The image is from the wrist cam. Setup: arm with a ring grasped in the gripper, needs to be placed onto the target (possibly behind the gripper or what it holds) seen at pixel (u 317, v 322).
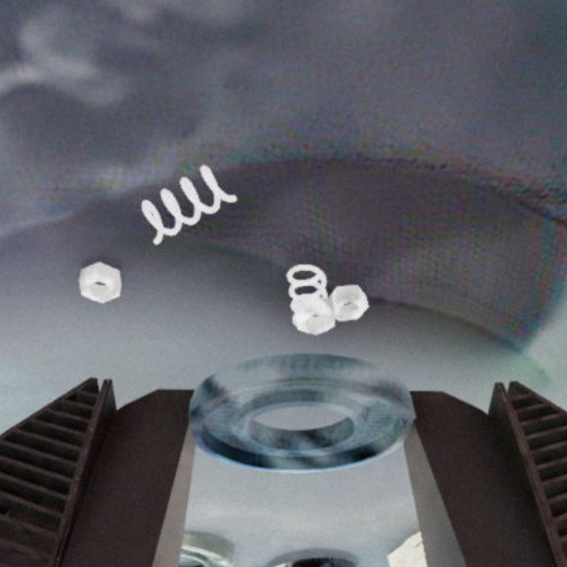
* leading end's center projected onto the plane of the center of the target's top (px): [291, 328]
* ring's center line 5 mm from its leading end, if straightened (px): [301, 428]
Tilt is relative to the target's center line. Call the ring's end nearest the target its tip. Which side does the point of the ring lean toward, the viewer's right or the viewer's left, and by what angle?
The viewer's right, 4°
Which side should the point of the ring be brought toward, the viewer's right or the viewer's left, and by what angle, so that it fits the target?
The viewer's left, 4°
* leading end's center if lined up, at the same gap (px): [328, 402]
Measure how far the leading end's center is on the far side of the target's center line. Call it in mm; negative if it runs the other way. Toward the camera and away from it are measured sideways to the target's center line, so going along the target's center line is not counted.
1.1
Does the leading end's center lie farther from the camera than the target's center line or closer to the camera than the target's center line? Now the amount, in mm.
farther, 1.1 mm
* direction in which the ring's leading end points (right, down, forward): [0.00, -0.84, 0.55]
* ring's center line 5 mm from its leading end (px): [300, 430]
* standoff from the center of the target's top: 23.1 mm
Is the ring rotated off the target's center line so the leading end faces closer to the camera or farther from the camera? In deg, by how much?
closer, 8°
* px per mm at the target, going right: 4.2
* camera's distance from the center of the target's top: 14.6 cm
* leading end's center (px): [299, 408]
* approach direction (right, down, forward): [-0.05, -0.74, 0.67]
